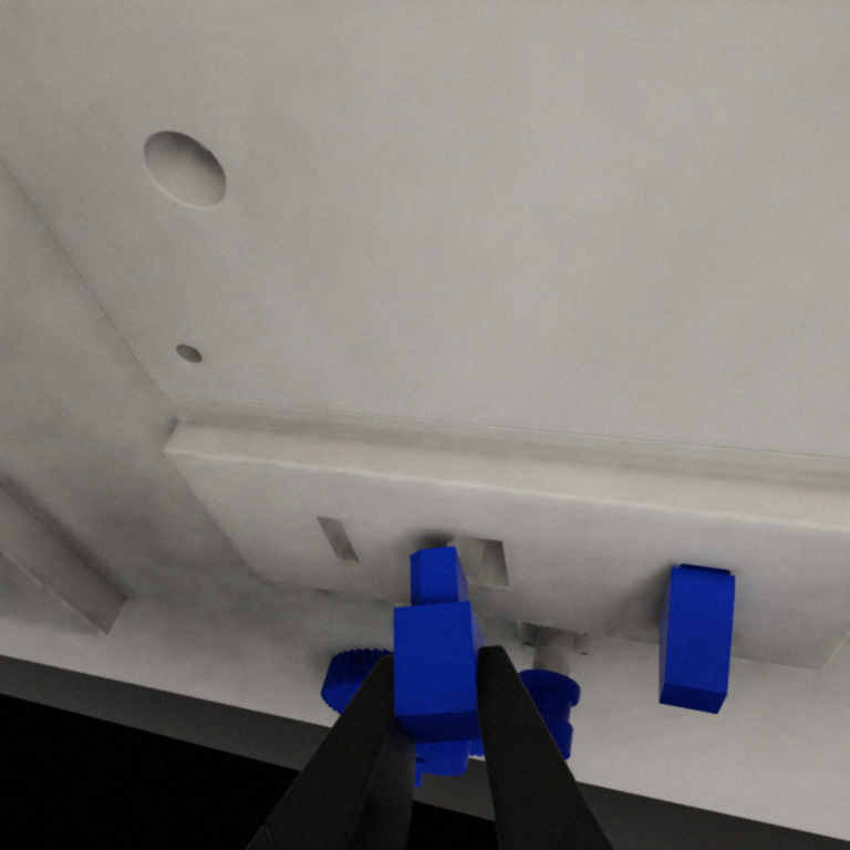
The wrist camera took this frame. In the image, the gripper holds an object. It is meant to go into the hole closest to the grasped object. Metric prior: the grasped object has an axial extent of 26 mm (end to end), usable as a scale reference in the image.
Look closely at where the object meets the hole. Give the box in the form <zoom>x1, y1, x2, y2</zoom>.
<zoom>250, 390, 680, 820</zoom>
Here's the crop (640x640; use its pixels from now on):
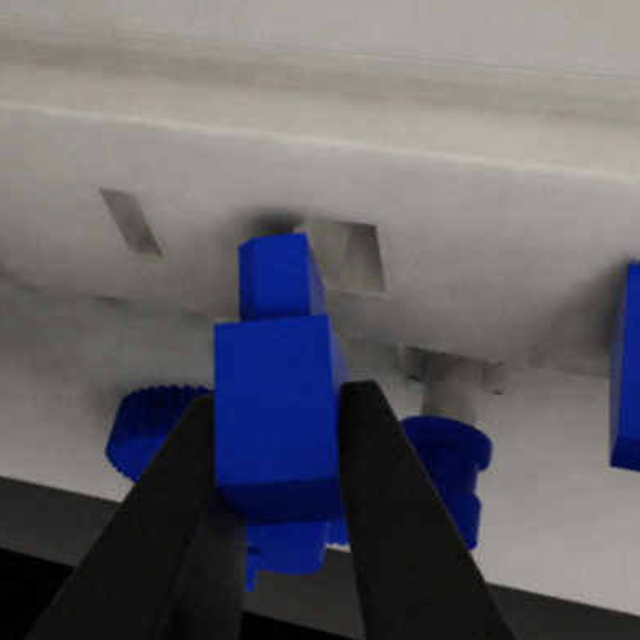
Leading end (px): [281, 264]
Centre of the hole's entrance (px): [339, 258]
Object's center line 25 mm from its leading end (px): [291, 490]
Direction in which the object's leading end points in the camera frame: [-0.03, -0.83, 0.56]
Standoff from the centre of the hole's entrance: 4.6 mm
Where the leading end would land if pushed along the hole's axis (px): [290, 229]
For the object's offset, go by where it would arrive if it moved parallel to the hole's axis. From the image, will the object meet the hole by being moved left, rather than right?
No
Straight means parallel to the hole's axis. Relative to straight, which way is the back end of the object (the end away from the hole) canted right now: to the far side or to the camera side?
Far side
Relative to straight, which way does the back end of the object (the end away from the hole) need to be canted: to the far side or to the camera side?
Camera side
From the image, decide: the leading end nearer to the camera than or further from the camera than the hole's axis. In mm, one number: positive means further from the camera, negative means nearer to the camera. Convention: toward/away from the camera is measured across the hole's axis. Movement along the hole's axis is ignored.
-4.3
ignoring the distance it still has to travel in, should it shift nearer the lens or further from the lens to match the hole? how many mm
further from the lens, 4.3 mm
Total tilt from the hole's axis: 16 degrees
